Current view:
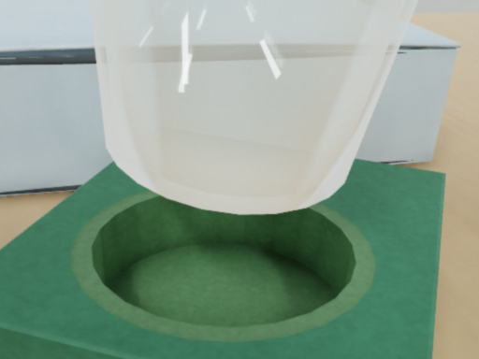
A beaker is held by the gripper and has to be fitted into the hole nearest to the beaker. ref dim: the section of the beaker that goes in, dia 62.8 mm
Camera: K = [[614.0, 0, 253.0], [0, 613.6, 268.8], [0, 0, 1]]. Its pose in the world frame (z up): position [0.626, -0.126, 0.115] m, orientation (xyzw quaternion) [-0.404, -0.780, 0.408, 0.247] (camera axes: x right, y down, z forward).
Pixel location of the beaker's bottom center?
(230, 141)

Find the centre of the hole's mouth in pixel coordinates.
(225, 245)

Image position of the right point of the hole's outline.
(354, 250)

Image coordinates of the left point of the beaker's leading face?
(105, 125)

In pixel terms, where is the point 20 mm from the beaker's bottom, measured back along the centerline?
(241, 62)

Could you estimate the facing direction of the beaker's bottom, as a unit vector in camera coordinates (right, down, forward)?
[-0.15, 0.74, 0.65]

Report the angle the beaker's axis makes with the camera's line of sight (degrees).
61

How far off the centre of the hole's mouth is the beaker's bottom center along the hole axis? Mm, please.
24.5 mm

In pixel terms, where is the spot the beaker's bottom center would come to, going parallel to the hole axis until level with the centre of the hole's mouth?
(227, 228)

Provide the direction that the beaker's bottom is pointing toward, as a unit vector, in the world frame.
[-0.07, -0.15, -0.99]

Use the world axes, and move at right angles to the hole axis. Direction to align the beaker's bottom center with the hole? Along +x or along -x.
+x

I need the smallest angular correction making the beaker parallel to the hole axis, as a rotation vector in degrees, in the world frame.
[9, -4, 0]

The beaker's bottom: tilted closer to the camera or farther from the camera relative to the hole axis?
Farther

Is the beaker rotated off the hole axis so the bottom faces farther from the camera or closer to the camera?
Farther

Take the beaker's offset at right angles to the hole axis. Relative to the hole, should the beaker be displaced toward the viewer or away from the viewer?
Toward the viewer

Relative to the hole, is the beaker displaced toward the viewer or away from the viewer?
Away from the viewer

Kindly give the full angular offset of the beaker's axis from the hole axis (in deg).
10
